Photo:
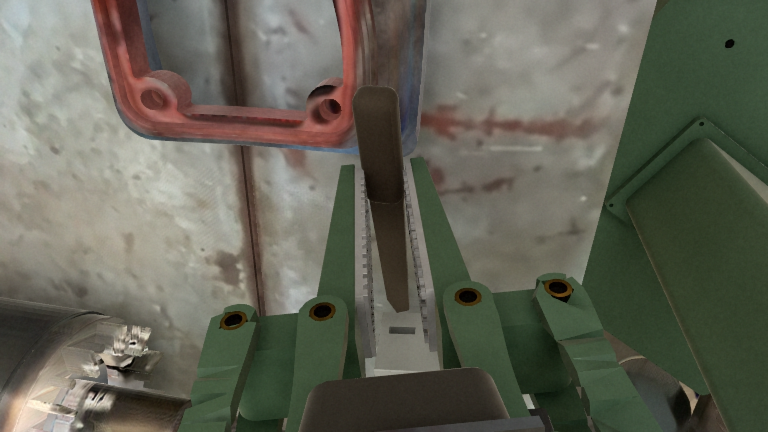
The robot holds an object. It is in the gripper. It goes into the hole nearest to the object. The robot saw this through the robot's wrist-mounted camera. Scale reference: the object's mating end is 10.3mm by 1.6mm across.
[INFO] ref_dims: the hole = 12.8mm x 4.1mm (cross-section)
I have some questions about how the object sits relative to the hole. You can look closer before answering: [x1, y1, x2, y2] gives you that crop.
[350, 240, 460, 350]
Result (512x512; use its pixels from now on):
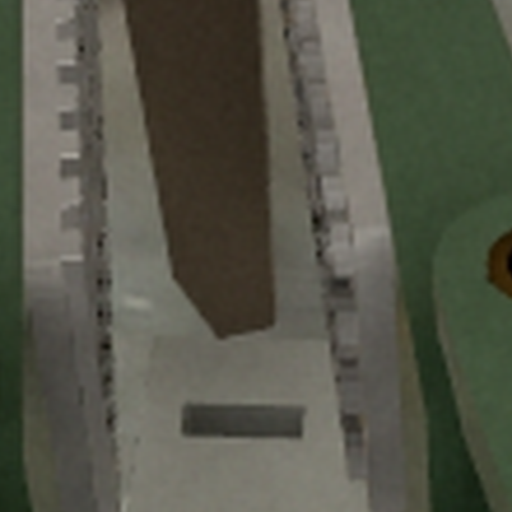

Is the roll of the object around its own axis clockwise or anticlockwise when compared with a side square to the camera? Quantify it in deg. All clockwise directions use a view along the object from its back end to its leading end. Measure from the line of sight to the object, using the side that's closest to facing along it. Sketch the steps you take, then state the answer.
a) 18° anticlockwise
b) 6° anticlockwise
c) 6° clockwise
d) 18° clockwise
Across its leading end, its midline runs from (214, 332) to (242, 336)
Square to the camera, that would run from (214, 336) to (242, 332)
So it's rolled about 18° clockwise
So: d

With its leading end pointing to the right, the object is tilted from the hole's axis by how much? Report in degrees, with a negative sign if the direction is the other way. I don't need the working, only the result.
-2

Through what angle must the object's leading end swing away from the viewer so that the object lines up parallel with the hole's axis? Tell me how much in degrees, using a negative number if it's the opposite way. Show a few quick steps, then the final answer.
If it were straight, the object would be seen about 38° from end-on
It's seen about 33° from end-on
Its back end leans 38 - 33 = 5° toward the viewer, so its leading end points away from the viewer
So: -5
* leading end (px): (228, 334)
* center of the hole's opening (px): (242, 420)
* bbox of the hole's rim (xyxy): [179, 402, 305, 439]
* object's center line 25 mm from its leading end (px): (211, 186)
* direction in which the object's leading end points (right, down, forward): [0.08, 0.68, 0.73]
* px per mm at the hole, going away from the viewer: 8.0
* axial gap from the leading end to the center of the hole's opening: 14.2 mm
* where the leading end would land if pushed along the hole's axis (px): (243, 417)
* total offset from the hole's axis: 0.4 mm
